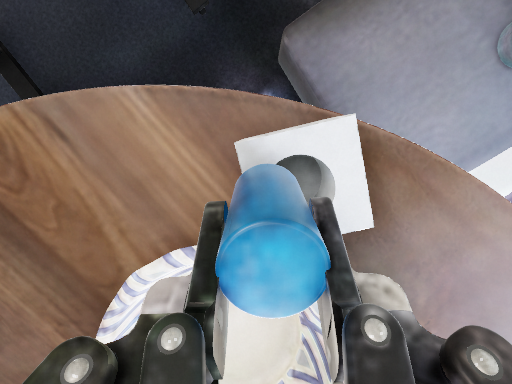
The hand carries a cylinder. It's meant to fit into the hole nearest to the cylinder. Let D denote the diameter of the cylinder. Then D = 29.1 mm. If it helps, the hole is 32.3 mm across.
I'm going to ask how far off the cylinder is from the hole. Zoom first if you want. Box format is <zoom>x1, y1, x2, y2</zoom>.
<zoom>140, 130, 360, 350</zoom>
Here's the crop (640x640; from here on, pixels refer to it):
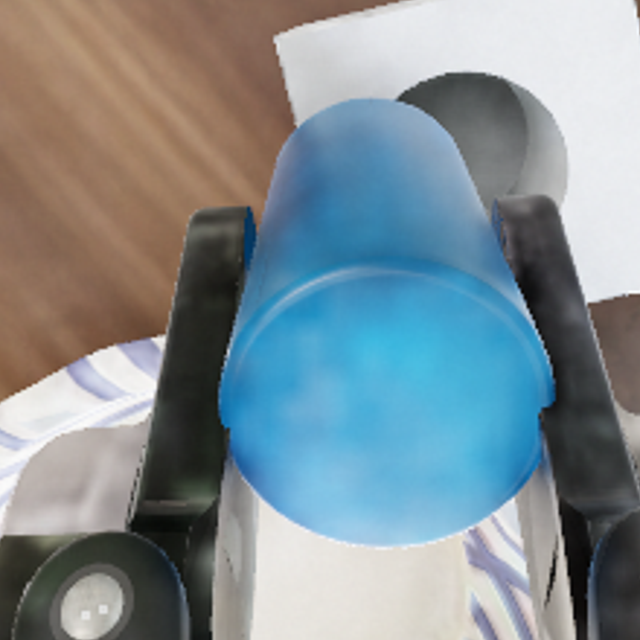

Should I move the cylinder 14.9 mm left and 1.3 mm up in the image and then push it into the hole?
Not yet. That move goes the wrong way. Tilt the cylinder's tail end 7° up in the image, pivoting on its leading end. Move the cylinder 14.9 mm right and 1.3 mm up in the image. Then push it straight in.
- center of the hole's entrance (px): [464, 174]
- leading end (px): [369, 189]
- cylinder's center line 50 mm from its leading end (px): [382, 356]
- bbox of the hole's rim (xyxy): [360, 71, 568, 273]
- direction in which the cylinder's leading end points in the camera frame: [0.01, -0.31, 0.95]
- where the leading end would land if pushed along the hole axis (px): [368, 182]
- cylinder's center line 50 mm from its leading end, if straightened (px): [375, 301]
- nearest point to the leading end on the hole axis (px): [468, 181]
